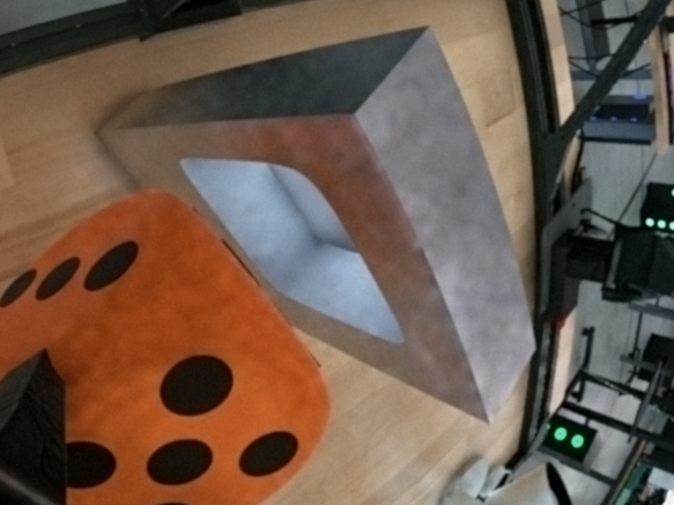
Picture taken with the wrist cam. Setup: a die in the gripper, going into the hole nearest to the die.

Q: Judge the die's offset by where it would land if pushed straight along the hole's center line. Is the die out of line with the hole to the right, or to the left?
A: right

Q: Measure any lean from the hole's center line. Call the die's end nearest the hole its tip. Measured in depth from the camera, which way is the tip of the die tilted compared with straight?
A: Toward the camera

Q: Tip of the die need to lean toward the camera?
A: No

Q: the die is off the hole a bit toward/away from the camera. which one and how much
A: toward, 26.1 mm

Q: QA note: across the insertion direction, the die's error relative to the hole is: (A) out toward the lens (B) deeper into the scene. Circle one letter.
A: A

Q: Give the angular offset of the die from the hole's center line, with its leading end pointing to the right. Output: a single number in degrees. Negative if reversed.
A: 9

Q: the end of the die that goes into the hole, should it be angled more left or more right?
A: left

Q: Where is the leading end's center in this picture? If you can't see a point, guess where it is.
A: [256, 285]

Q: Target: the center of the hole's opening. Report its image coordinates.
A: [287, 248]

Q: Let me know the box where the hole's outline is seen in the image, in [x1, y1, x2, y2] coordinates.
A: [171, 156, 412, 351]

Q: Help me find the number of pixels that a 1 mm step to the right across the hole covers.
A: 2.7

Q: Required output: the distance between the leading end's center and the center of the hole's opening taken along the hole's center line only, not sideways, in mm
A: 24.1 mm

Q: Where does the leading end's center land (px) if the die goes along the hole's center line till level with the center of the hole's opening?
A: [306, 229]

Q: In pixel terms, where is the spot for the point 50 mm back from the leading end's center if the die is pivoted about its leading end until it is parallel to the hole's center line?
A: [137, 407]
